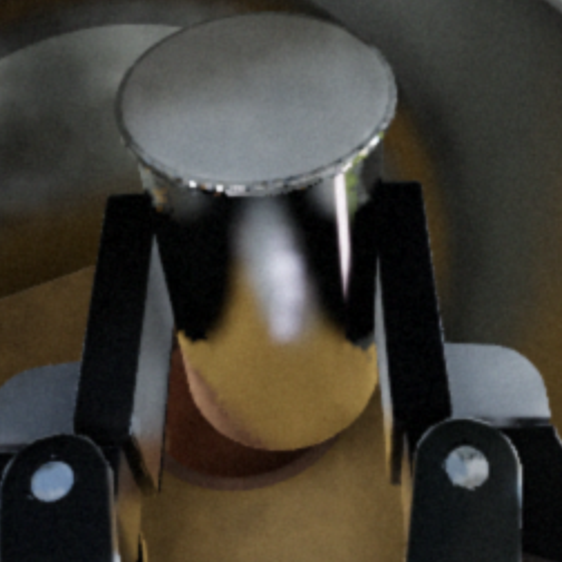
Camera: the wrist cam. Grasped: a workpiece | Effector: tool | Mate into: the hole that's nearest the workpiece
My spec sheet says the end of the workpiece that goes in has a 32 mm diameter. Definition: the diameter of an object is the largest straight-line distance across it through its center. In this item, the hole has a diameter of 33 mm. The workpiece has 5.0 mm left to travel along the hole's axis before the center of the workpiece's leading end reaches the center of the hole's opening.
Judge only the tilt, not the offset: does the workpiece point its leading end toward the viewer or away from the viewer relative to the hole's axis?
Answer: Away
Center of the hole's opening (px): [243, 393]
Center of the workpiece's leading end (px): [283, 368]
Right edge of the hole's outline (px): [337, 377]
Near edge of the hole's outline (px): [253, 476]
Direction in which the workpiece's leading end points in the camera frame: [0.03, 0.71, 0.70]
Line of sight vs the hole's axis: 37.8 degrees
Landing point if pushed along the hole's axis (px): [285, 386]
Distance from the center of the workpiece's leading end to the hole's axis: 7.4 mm
